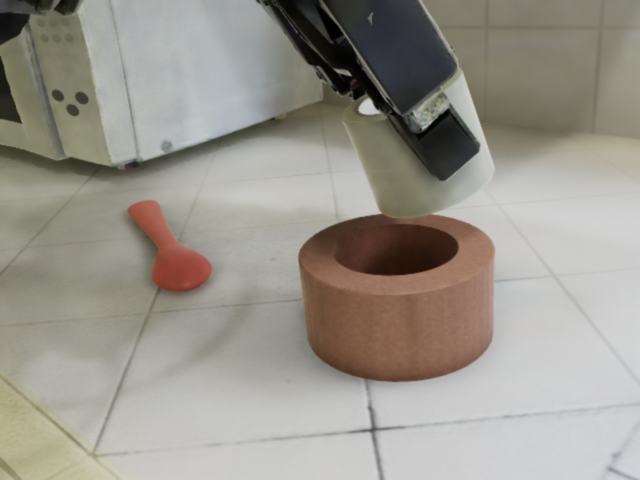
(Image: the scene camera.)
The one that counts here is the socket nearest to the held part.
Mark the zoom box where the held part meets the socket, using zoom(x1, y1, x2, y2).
zoom(250, 30, 570, 350)
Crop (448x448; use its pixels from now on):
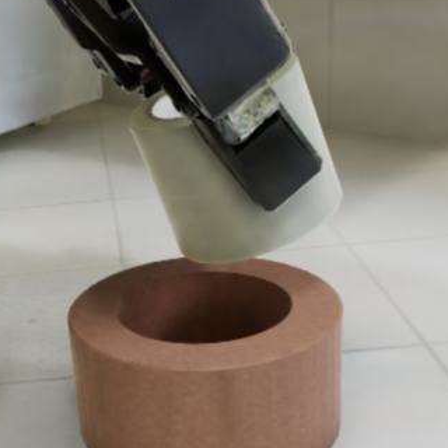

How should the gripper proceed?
Tilt the held part's rear end 17° to the right and 4° away from the viewer, pivoting on its lower end. Move the held part 19.6 mm to the left and 20.6 mm toward the viewer. Then push it straight in.

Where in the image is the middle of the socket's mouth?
[202, 304]

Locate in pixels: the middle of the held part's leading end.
[259, 219]

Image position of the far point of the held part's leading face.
[254, 189]

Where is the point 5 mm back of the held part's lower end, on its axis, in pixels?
[254, 206]

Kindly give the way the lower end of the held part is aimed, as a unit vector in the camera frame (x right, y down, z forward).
[0.39, 0.83, 0.39]

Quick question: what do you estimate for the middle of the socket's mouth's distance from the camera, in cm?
30.4 cm

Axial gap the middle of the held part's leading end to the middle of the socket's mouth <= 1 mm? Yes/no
no

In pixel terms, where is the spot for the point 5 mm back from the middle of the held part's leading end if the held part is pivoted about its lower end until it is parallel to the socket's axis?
[258, 205]

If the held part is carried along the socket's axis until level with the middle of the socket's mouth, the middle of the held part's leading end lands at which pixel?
[260, 278]
